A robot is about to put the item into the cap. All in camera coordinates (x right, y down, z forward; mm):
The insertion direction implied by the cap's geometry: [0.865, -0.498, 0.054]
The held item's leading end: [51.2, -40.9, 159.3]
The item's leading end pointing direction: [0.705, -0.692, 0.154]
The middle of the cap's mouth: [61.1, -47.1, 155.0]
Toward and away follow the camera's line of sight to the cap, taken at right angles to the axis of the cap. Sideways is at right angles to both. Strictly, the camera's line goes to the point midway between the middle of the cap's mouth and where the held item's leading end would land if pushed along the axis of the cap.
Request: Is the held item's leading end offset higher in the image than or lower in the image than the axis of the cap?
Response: Lower
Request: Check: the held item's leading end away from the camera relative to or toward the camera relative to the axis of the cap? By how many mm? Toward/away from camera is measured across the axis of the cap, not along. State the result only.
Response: Away, 4.9 mm
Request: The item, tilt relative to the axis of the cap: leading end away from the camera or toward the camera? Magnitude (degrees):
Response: Away, 7 degrees
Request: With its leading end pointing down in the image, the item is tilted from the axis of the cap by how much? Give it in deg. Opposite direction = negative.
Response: -14
